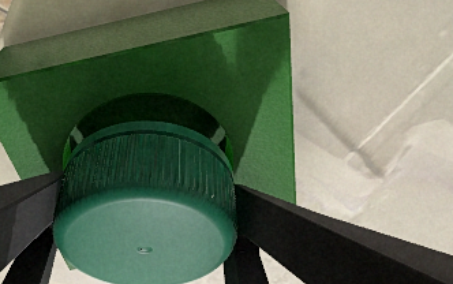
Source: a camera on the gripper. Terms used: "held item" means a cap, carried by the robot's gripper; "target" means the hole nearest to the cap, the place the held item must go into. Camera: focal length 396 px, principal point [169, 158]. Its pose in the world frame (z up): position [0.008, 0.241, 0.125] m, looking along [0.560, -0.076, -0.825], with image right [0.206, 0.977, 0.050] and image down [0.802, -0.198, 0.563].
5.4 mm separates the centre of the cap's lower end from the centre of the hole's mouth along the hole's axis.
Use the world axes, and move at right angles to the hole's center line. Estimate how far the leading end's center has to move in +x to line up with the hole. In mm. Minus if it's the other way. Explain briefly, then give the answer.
Move right ≈ 0.0 mm, along [0.22, 0.97, 0.00]
Move away from the camera ≈ -0.7 mm, along [0.97, -0.22, 0.00]
x: 0.0 × 0.22 + -0.7 × 0.97 = -0.7 mm
So: -0.7
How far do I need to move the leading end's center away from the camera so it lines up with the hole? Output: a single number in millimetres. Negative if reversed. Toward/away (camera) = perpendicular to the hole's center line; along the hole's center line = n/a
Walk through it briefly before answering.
Leading end at [149, 184], hole at [149, 170]
Gap along the axis ≈ 5.4 mm
Pushed straight in, it lands at [149, 172]
Its miss has a component of 2.2 px away from the camera
Scale that way ≈ 3.0 px/mm
Offset = 2.2 / 3.0 = 0.7 mm
So: -0.7
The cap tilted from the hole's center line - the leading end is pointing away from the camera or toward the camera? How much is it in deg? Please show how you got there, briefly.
If it were straight, the cap would be seen about 38° from end-on
It's seen about 49° from end-on
Its tail end leans 49 - 38 = 11° away from the camera, so its leading end points toward the camera
So: toward, 11 degrees
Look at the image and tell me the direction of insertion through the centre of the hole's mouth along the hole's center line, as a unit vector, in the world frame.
[0.00, 0.00, -1.00]
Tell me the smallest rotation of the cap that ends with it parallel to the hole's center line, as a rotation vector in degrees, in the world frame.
[-5, -10, 0]
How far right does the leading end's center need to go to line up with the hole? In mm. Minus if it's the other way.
0.0
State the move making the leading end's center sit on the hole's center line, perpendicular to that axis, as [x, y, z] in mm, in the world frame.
[-0.7, 0.2, 0.0]
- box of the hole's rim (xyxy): [63, 92, 232, 231]
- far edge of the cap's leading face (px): [150, 232]
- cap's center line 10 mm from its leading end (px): [147, 216]
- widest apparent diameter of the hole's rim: 170 px
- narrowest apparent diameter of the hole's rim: 138 px
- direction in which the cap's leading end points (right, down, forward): [0.00, -0.71, 0.70]
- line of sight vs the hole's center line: 36 degrees
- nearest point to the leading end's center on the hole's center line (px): [149, 182]
